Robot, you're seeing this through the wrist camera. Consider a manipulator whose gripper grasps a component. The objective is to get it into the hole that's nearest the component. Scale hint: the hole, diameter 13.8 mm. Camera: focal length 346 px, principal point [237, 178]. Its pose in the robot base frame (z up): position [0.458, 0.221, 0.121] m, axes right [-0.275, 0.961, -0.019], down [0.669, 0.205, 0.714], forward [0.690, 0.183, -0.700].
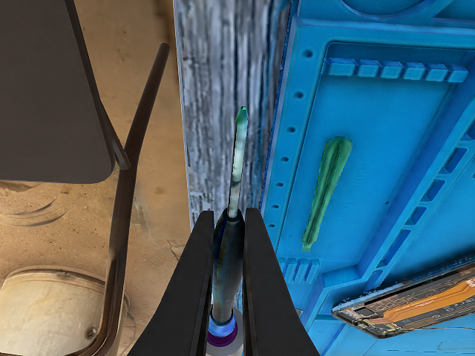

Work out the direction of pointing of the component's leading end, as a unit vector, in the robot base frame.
[0.98, 0.20, -0.08]
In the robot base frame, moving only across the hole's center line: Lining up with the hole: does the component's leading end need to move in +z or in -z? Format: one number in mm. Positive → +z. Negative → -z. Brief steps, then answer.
Move right ≈ 0.0 mm, along [-0.20, 0.98, 0.06]
Move away from the camera ≈ 0.3 mm, along [-0.01, 0.06, -1.00]
z: 0.0 × 0.06 + 0.3 × -1.0 = -0.3 mm
Answer: -0.3
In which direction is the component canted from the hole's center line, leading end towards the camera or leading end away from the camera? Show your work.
Leading end at [220, 322]
50 mm back along its center line: [225, 273]
If it were straight, that would be at [227, 262]
The difference has a component of 10.5 px towards the camera
At about 2.7 px/mm, that's 10.5 / 2.7 = 3.9 mm
Its rear end leans asin(3.9 / 50) = 4° that way, so its leading end points away from the camera
Answer: away
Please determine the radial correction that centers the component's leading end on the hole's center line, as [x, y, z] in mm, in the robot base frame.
[0.0, 0.1, -0.3]
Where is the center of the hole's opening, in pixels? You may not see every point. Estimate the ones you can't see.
[220, 328]
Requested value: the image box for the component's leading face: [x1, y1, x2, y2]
[206, 307, 235, 337]
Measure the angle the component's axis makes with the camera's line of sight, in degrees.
17 degrees
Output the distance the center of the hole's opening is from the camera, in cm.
17.2 cm
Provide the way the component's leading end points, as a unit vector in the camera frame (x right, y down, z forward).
[-0.07, 0.64, 0.77]
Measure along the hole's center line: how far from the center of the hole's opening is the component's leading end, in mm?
7.6 mm
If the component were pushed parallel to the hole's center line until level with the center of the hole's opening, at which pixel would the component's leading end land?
[220, 329]
